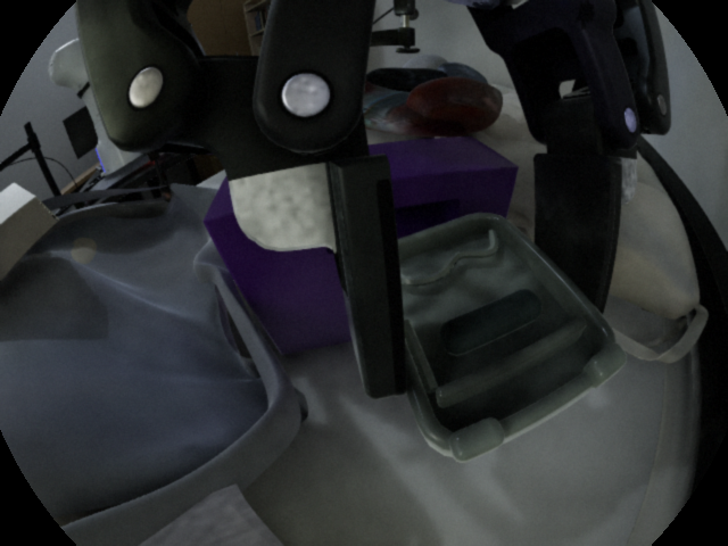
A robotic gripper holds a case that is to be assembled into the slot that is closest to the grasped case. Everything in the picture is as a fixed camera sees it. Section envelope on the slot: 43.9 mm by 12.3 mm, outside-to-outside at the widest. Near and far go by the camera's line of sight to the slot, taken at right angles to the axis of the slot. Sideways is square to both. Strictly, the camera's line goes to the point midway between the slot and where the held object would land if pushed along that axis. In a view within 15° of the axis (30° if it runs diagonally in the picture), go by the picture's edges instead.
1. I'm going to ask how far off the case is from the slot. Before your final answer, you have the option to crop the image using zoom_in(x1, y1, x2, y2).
zoom_in(270, 190, 610, 530)
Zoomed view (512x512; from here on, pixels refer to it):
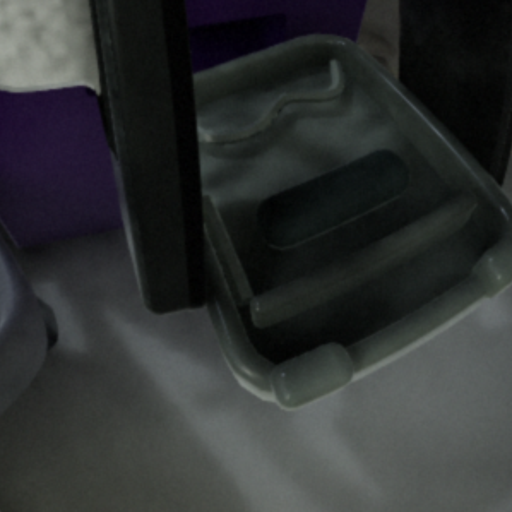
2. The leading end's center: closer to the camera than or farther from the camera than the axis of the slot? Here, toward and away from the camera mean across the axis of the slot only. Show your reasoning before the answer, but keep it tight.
Leading end at (242, 77), slot at (188, 53)
Gap along the axis ≈ 8.6 mm
Pushed straight in, it lands at (226, 52)
Its miss has a component of 18.4 px farther from the camera
Scale that way ≈ 3.73 px/mm
Offset = 18.4 / 3.73 = 4.9 mm
Answer: farther
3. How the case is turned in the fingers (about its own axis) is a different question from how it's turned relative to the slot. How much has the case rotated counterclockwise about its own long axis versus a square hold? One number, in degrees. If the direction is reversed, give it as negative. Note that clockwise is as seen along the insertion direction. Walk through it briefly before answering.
Across its leading end, its midline runs from (161, 106) to (316, 50)
Square in the fingers, that would run from (158, 93) to (315, 63)
So it's rolled about 11° counterclockwise
Answer: 11
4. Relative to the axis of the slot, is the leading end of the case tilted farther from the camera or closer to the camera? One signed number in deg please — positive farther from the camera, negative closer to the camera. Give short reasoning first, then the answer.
If it were straight, the case would be seen about 45° from end-on
It's seen about 42° from end-on
Its tail end leans 45 - 42 = 3° closer to the camera, so its leading end points farther from the camera
Answer: 3
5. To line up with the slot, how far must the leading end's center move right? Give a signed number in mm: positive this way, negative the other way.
-6.9
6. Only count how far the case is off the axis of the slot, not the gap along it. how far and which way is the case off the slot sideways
6.9 mm right
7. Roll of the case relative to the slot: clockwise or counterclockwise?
counterclockwise
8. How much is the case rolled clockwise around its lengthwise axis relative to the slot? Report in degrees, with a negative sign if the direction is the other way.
-11
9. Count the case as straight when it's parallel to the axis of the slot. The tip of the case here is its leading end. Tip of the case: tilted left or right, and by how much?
Left by 2°
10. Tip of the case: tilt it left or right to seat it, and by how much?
Right by 2°
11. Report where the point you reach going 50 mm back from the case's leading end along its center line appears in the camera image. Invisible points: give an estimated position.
(387, 307)
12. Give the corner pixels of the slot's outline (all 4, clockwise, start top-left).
(75, 49), (288, 12), (281, 59), (86, 97)
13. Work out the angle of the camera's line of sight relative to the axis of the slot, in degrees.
39 degrees
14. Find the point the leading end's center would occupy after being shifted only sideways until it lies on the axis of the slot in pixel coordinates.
(201, 78)
